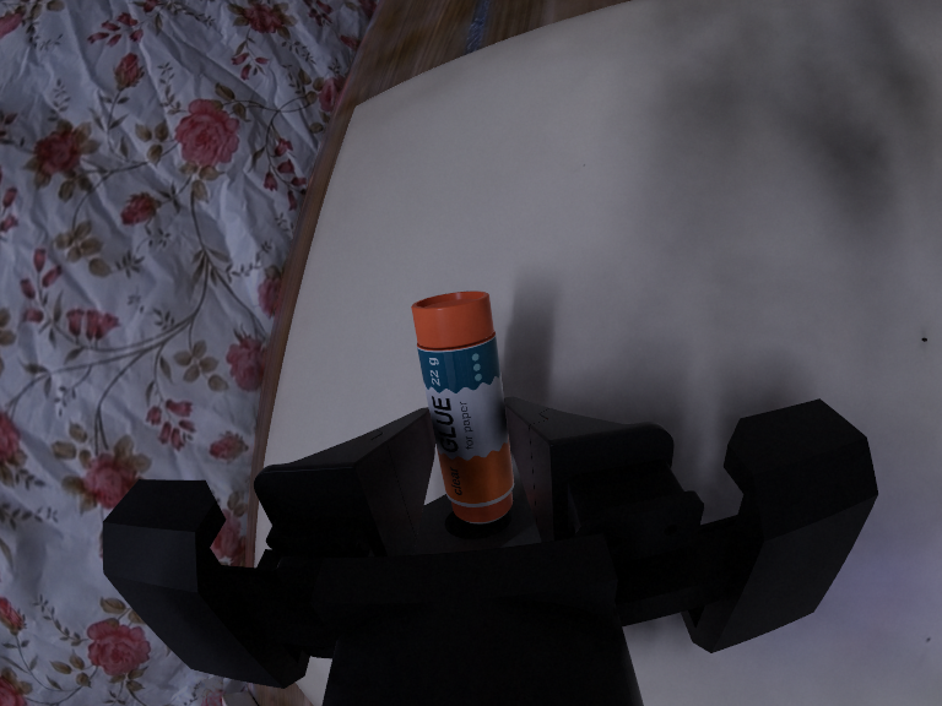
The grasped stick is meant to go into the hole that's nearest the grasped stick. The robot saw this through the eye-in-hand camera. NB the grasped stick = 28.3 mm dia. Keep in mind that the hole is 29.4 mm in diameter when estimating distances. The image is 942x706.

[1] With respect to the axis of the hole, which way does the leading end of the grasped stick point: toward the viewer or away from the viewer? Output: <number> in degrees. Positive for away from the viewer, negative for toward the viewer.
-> 6

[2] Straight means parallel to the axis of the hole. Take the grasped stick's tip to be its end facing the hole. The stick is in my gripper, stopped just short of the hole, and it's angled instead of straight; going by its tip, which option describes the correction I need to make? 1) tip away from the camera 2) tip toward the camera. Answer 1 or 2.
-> 2

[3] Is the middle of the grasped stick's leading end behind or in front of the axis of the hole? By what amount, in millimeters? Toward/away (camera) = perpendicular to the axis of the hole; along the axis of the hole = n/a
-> in front, 0.9 mm

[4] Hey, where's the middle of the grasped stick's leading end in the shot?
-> (483, 507)

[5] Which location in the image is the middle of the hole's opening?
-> (478, 519)

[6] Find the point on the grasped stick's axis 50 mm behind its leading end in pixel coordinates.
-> (466, 402)

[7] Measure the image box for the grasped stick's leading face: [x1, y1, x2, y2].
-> [455, 491, 510, 525]

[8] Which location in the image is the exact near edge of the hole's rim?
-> (481, 538)

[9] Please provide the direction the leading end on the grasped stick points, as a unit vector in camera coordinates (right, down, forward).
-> [0.14, 0.95, 0.30]

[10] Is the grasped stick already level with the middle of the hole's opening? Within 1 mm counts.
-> no

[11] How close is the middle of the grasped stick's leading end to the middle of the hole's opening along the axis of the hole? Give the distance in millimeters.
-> 6.0 mm

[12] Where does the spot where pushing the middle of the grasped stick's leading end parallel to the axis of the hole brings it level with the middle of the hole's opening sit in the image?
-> (485, 519)

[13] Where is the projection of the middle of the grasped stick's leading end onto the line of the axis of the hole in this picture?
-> (476, 507)
